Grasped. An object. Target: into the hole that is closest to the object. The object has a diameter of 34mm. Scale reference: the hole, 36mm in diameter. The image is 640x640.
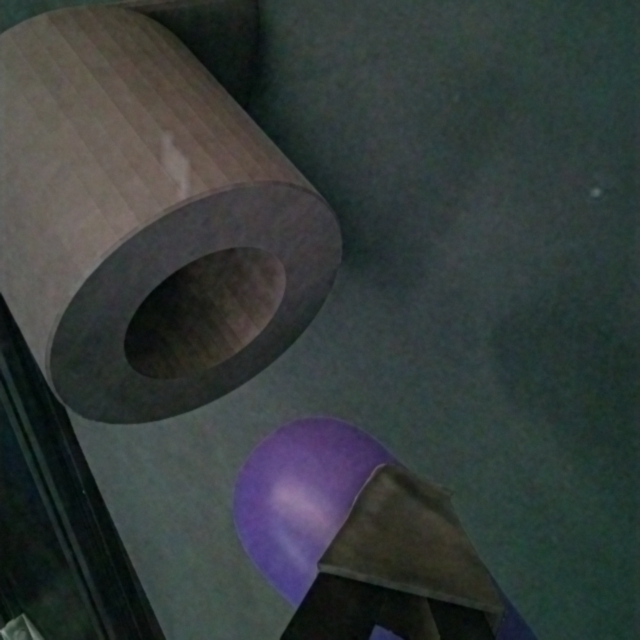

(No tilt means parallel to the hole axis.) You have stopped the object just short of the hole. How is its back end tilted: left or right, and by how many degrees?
Right, 10°
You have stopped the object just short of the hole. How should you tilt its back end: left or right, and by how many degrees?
Left, 10°
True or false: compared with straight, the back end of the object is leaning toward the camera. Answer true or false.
false
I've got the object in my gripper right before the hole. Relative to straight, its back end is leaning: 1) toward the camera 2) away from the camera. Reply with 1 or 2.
2
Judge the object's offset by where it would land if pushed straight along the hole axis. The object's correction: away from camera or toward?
Toward the camera.
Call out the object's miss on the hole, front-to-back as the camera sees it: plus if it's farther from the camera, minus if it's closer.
+17.9 mm
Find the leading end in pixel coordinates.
[263, 446]
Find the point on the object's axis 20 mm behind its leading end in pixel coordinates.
[331, 515]
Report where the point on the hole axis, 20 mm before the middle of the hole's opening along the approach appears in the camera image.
[260, 389]
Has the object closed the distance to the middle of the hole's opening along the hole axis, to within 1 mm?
no
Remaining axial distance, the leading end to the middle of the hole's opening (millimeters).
22.0 mm
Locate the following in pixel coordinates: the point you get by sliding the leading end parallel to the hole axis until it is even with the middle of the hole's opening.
[212, 369]
